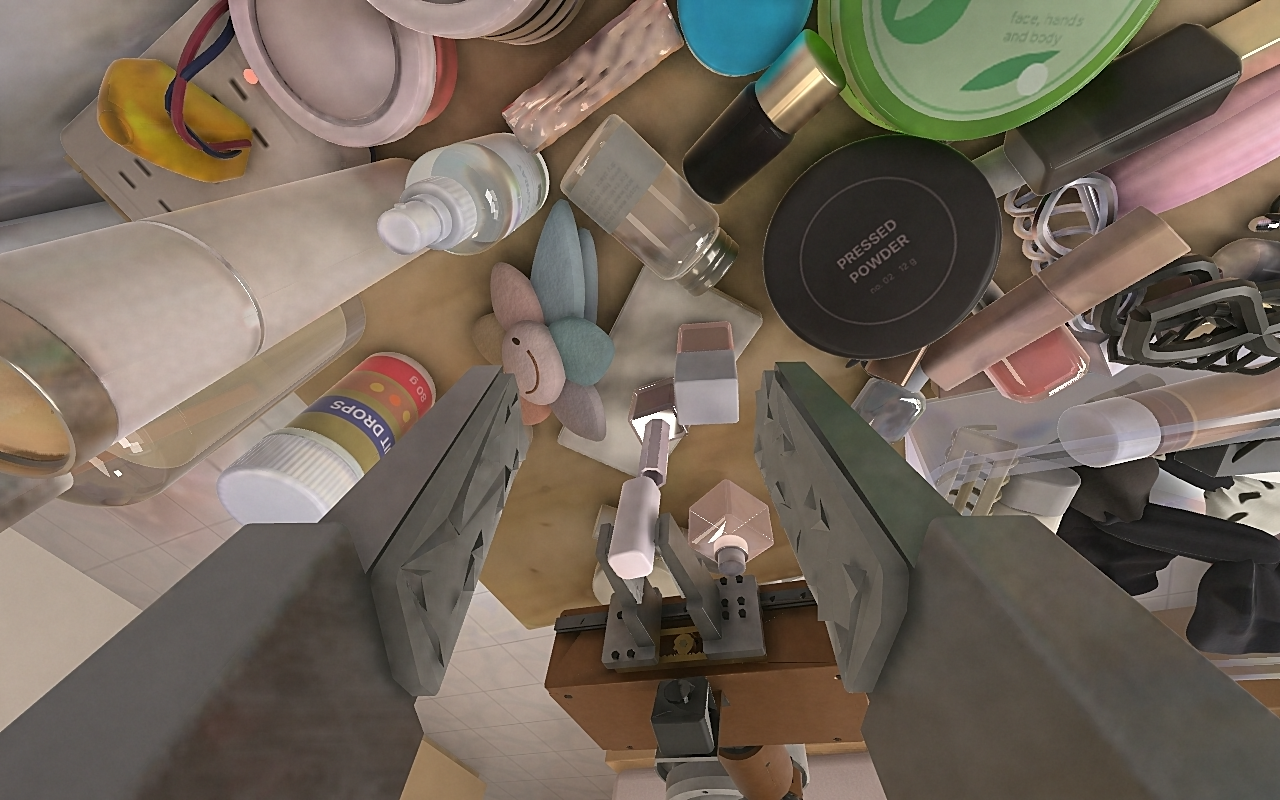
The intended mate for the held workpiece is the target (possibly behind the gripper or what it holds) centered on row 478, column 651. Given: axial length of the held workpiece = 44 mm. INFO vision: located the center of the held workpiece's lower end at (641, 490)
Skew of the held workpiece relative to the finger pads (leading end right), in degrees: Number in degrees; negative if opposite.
0
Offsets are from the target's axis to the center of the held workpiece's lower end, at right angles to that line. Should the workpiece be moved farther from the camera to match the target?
No
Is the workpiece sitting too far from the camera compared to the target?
Yes
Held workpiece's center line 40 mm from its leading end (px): (630, 559)
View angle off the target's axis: 43 degrees
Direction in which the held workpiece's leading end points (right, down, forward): [0.11, -0.54, 0.84]
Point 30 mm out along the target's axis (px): (645, 526)
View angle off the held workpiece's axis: 44 degrees
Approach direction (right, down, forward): [0.11, -0.55, 0.83]
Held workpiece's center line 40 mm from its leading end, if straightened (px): (631, 559)
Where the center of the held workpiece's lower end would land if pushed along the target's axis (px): (642, 482)
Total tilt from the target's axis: 1 degree
